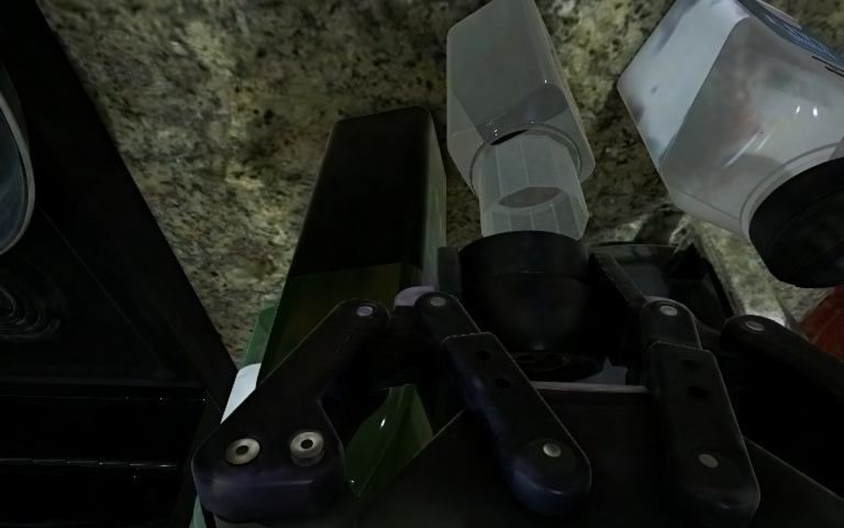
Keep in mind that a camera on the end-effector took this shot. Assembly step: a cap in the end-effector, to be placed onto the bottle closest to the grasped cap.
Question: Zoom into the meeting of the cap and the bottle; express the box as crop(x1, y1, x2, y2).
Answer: crop(330, 90, 670, 430)
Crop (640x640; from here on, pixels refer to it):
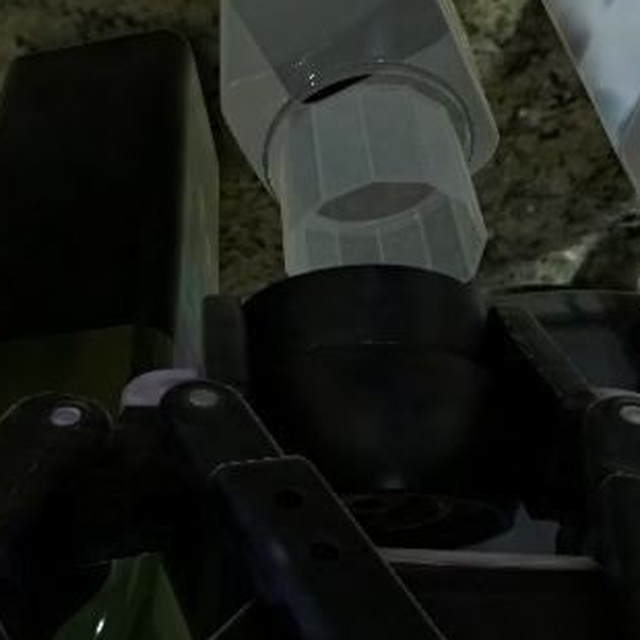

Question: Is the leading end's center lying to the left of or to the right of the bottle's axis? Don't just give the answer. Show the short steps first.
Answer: Leading end at (355, 324), bottle at (384, 254)
Gap along the axis ≈ 22.2 mm
Pushed straight on, it lands at (344, 246)
Its miss has a component of 38.2 px to the left
Scale that way ≈ 4.93 px/mm
Offset = 38.2 / 4.93 = 7.7 mm
So: Left

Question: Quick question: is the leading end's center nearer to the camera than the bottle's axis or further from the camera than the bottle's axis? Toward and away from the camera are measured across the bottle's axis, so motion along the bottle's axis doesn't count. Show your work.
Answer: Leading end at (355, 324), bottle at (384, 254)
Gap along the axis ≈ 22.2 mm
Pushed straight on, it lands at (344, 246)
Its miss has a component of 14.7 px nearer to the camera
Scale that way ≈ 3.52 px/mm
Offset = 14.7 / 3.52 = 4.2 mm
So: Nearer

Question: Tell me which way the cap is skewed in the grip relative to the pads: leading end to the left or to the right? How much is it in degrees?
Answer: 1° left

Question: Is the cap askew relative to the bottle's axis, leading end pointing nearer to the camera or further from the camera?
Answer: Nearer

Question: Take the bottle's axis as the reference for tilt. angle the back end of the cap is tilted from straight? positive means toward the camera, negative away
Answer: -16°
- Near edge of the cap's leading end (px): (340, 264)
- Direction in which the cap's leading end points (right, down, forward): [0.02, -0.90, 0.44]
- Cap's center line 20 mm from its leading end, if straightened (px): (366, 408)
